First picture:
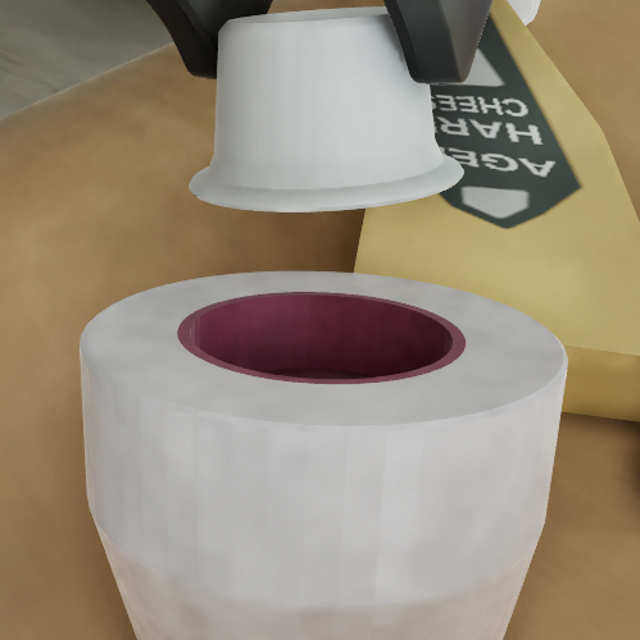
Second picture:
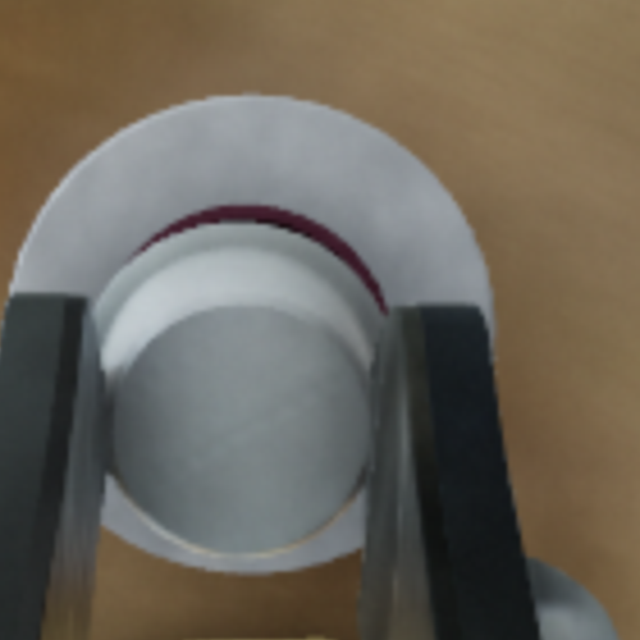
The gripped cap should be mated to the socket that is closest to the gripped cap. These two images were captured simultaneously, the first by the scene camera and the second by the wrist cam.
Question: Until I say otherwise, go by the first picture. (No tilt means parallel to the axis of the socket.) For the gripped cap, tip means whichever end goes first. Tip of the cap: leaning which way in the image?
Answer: Right

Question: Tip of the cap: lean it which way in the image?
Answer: Left

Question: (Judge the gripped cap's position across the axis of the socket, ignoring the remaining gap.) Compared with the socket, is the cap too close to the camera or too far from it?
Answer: Too close

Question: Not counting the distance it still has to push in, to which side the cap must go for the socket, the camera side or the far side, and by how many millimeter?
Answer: To the far side, 1.7 mm.
